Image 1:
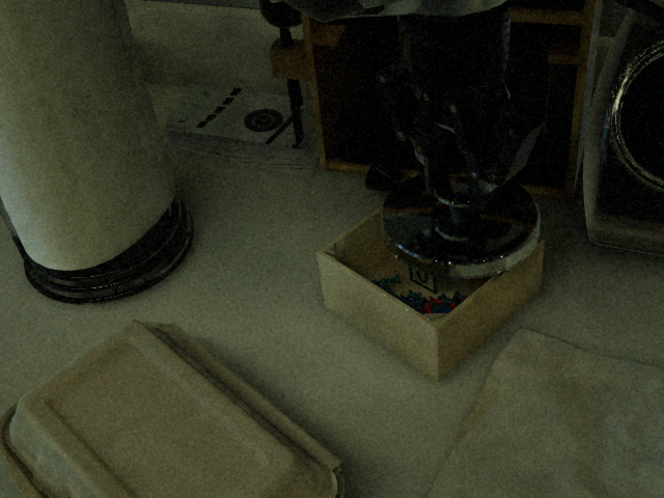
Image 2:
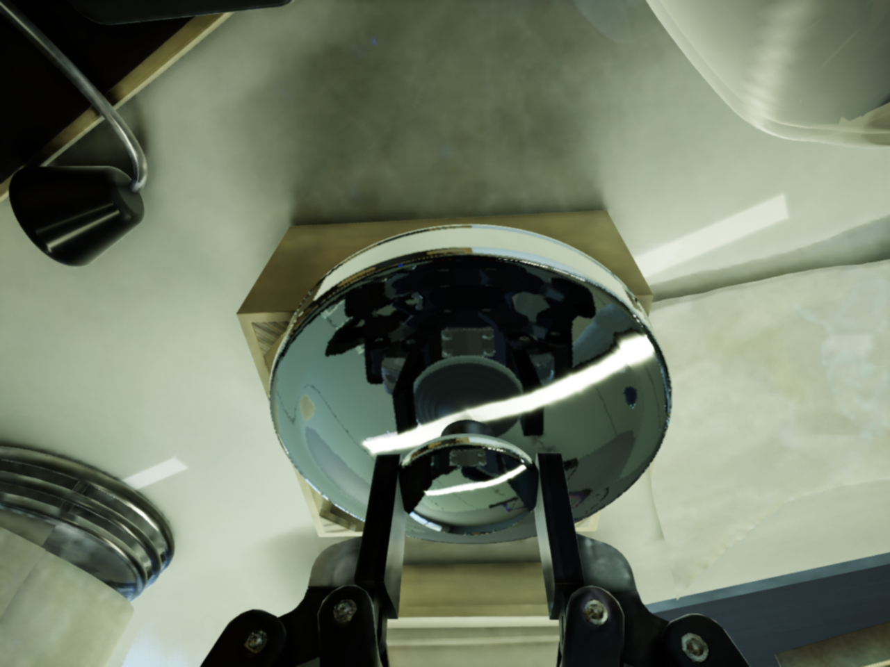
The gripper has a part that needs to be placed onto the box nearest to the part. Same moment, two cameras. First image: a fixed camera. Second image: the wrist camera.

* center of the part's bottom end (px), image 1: (459, 227)
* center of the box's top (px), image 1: (429, 244)
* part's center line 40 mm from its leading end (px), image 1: (460, 187)
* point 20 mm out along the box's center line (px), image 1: (429, 226)
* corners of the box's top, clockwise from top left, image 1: (315, 251), (421, 175), (545, 237), (438, 329)
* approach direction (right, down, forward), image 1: [0.10, 0.74, 0.67]
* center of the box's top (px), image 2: (450, 443)
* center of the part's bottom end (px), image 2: (467, 397)
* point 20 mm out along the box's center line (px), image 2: (449, 487)
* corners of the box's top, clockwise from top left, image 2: (229, 312), (655, 294), (600, 533), (318, 538)
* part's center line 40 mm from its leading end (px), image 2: (467, 493)
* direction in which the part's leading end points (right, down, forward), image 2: [0.04, -0.56, 0.82]
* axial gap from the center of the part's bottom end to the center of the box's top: 4 mm
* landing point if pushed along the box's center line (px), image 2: (467, 389)
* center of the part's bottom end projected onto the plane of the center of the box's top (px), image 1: (459, 231)
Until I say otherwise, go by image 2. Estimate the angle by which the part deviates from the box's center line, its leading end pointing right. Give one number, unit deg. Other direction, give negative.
+1
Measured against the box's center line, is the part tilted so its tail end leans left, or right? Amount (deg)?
left, 1 deg
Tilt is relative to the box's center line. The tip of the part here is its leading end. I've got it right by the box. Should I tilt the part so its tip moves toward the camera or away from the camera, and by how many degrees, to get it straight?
Tip toward the camera, 3°
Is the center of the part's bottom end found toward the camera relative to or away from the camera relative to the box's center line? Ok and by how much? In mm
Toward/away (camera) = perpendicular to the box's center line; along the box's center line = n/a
toward, 29 mm
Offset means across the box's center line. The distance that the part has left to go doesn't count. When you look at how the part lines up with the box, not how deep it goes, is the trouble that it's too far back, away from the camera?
No
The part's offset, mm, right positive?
6 mm
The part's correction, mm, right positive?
-6 mm
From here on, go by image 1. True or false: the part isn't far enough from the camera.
False
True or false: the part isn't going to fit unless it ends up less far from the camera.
True
